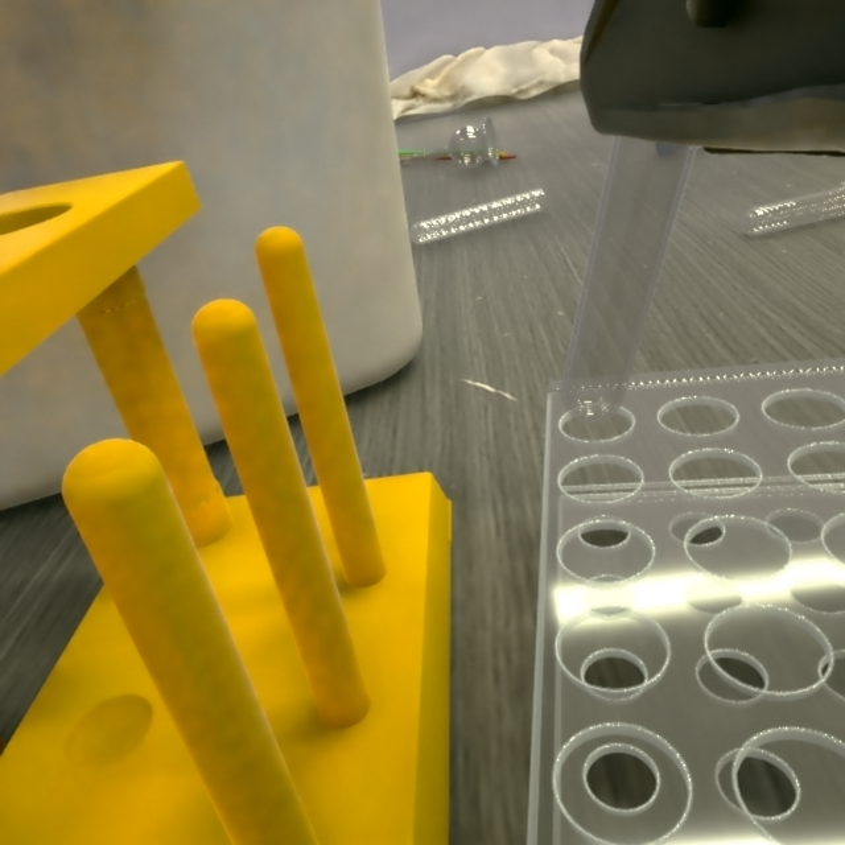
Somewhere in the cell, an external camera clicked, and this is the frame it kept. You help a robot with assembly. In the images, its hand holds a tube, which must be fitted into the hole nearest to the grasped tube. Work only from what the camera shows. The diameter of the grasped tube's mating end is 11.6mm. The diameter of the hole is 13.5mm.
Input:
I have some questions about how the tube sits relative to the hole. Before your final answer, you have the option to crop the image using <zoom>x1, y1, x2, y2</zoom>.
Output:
<zoom>500, 190, 780, 470</zoom>
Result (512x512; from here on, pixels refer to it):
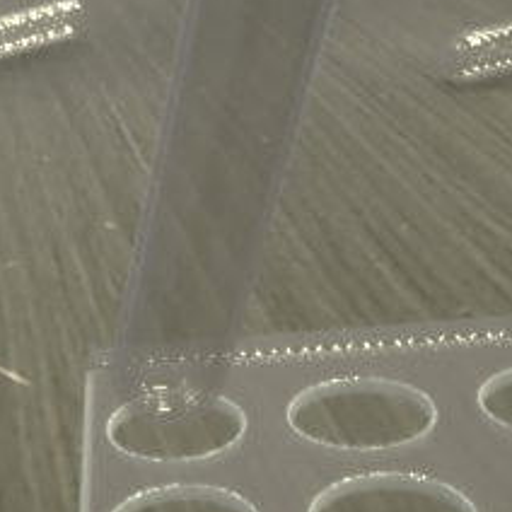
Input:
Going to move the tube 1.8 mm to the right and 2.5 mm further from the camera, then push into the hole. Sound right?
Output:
Not yet. Tilt the tube's top 14.4 degrees to the left and 8.7 degrees further from the camera, pivoting on its lower end. Then make that move, and slide it straight in.
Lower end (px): (156, 413)
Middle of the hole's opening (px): (175, 423)
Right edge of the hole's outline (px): (242, 418)
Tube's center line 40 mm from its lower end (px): (247, 51)
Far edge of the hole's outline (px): (172, 391)
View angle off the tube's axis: 52.3 degrees
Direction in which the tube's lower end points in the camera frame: [-0.05, 0.76, 0.64]
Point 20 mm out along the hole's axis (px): (162, 250)
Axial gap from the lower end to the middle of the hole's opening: 2.8 mm
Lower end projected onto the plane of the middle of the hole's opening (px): (158, 436)
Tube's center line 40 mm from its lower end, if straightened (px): (126, 29)
